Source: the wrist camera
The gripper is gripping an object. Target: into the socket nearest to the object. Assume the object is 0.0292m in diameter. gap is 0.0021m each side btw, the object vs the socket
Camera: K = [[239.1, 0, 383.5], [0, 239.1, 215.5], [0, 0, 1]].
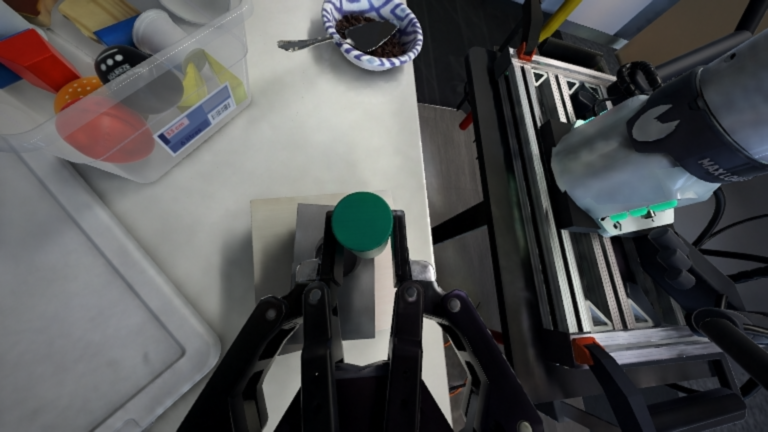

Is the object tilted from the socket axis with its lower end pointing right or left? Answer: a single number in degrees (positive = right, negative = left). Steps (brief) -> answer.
Lower end at x=367, y=237
50 mm back along its center line: x=363, y=224
If it were straight, that would be at x=386, y=219
The difference has a component of 21.8 px left
At about 1.89 px/mm, that's 21.8 / 1.89 = 11.5 mm
Its rear end leans asin(11.5 / 50) = 13° that way, so its lower end points right
Final answer: 13
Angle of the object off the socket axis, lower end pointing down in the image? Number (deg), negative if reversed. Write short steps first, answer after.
Lower end at x=367, y=237
50 mm back along its center line: x=363, y=224
If it were straight, that would be at x=386, y=219
The difference has a component of 6.0 px down in the image
At about 1.86 px/mm, that's 6.0 / 1.86 = 3.2 mm
Its rear end leans asin(3.2 / 50) = 4° that way, so its lower end points up in the image
Final answer: -4
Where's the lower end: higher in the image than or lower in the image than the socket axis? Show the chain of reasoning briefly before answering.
Lower end at x=367, y=237, socket at x=338, y=253
Gap along the axis ≈ 5.4 mm
Pushed straight in, it lands at x=366, y=239
Its miss has a component of 15.3 px up in the image
Scale that way ≈ 1.38 px/mm
Offset = 15.3 / 1.38 = 11.1 mm
Final answer: higher
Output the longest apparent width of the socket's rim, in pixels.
48 px
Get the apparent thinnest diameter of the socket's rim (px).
47 px
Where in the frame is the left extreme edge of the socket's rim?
x=314, y=252
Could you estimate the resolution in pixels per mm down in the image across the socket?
1.4
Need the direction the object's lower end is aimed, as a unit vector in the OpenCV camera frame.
[-0.02, 0.23, 0.97]
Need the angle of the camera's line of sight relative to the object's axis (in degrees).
8 degrees
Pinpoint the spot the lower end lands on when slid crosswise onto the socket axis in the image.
x=339, y=252
